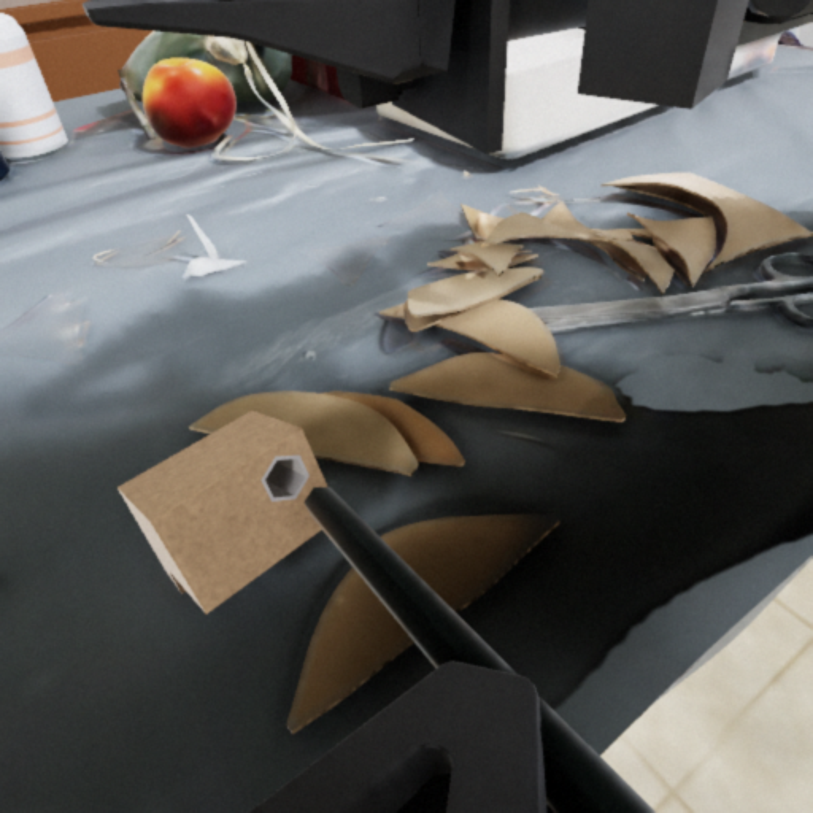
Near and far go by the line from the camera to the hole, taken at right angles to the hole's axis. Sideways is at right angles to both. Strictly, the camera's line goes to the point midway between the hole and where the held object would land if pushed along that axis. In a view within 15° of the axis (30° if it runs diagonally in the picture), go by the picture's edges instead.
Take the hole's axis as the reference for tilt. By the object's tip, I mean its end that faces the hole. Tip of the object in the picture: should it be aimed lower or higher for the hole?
lower
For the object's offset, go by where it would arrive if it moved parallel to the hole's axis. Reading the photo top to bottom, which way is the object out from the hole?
Toward the bottom
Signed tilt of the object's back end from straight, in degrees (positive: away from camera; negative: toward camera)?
-7°
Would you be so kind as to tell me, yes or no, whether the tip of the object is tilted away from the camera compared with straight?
Yes
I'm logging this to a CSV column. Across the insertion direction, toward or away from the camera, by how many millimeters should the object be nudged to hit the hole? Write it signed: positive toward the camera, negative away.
4.7
